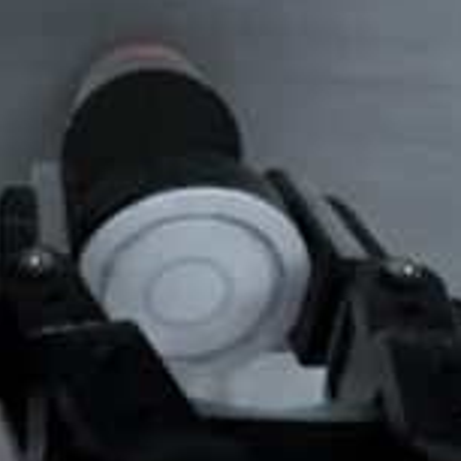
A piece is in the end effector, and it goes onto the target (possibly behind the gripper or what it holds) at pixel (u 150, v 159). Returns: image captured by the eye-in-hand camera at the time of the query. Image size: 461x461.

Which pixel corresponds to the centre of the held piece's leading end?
[175, 251]
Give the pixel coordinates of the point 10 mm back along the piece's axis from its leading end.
[185, 284]
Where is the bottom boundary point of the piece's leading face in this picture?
[163, 336]
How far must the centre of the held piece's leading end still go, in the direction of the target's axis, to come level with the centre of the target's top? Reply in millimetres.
Hard to tell from nearly end-on: about 35 to 55 mm. A look from the side would help.
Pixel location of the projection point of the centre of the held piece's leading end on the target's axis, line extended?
[159, 204]
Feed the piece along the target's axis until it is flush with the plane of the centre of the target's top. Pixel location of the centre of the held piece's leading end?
[163, 196]
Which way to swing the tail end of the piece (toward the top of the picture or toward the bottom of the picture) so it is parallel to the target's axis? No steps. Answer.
Up
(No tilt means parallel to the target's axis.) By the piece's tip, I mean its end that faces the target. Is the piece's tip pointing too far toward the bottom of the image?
No
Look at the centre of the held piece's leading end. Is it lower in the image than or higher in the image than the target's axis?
Lower
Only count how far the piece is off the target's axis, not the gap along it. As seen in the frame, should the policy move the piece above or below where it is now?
Above
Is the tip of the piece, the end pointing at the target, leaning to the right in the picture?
No
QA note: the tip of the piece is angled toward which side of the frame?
Left
